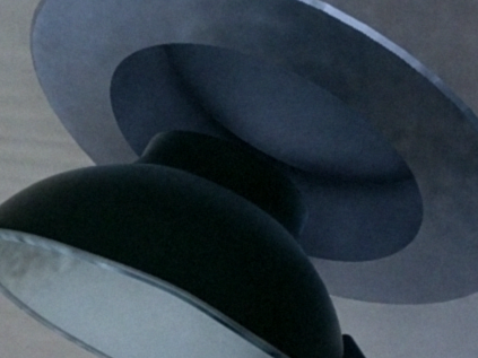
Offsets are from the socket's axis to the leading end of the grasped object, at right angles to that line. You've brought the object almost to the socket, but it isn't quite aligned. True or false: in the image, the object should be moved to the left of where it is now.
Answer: False

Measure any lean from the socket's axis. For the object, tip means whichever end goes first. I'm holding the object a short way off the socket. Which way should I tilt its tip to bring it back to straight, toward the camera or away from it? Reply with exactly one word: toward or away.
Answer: away

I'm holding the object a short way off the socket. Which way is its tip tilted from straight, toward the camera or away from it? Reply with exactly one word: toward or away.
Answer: toward

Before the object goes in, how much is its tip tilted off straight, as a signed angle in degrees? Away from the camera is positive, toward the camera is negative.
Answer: -3°

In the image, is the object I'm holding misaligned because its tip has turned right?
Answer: No

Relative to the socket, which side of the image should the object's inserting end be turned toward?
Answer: Right

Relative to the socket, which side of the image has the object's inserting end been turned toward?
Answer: Left

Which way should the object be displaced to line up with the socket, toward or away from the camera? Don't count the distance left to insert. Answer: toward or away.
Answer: toward

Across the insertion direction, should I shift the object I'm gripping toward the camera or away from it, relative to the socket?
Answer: I should shift it toward the camera.

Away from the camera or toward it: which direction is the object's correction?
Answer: Toward the camera.
